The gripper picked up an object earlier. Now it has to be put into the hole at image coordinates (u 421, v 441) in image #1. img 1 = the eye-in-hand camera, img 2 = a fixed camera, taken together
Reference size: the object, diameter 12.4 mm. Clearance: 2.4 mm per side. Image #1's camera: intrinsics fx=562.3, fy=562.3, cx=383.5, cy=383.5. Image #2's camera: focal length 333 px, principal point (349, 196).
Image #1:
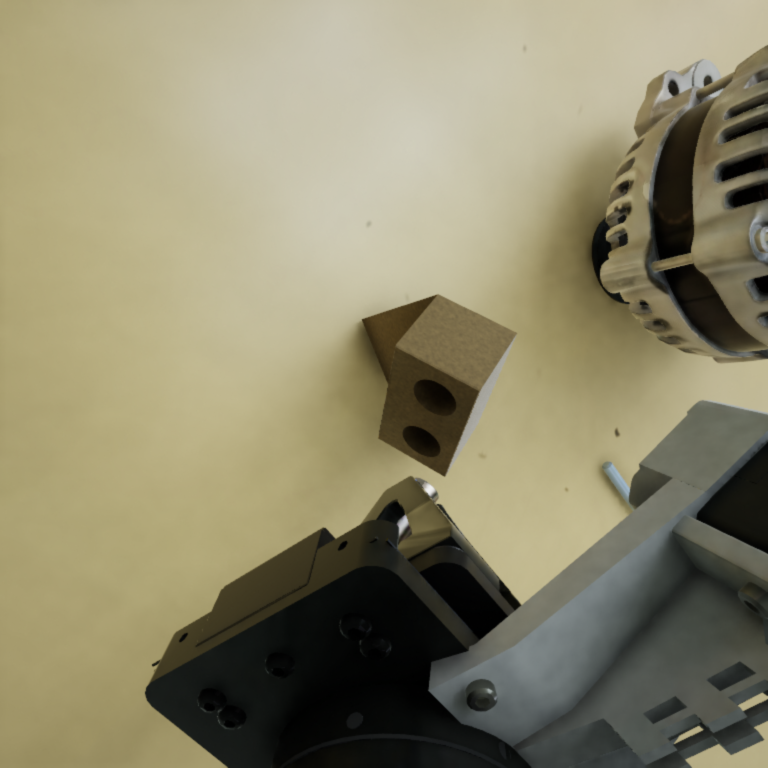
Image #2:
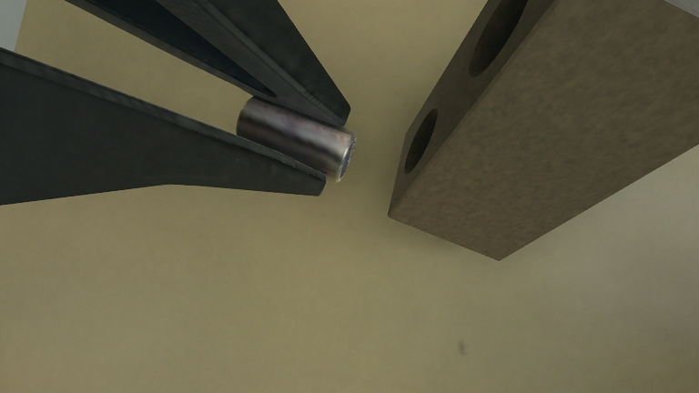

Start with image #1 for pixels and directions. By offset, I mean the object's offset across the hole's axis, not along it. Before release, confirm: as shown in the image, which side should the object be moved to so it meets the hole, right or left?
Left
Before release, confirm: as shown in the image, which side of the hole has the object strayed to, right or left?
Right
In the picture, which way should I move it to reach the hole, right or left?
left
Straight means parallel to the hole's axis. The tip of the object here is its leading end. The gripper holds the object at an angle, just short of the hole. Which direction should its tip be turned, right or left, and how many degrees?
Left, 4 degrees
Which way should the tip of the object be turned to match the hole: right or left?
Left
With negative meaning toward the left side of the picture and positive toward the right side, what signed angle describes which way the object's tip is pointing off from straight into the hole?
+4°
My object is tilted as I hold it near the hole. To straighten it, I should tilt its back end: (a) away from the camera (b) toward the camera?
b
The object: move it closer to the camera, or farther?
Closer
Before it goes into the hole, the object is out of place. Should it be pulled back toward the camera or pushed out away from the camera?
Pulled back
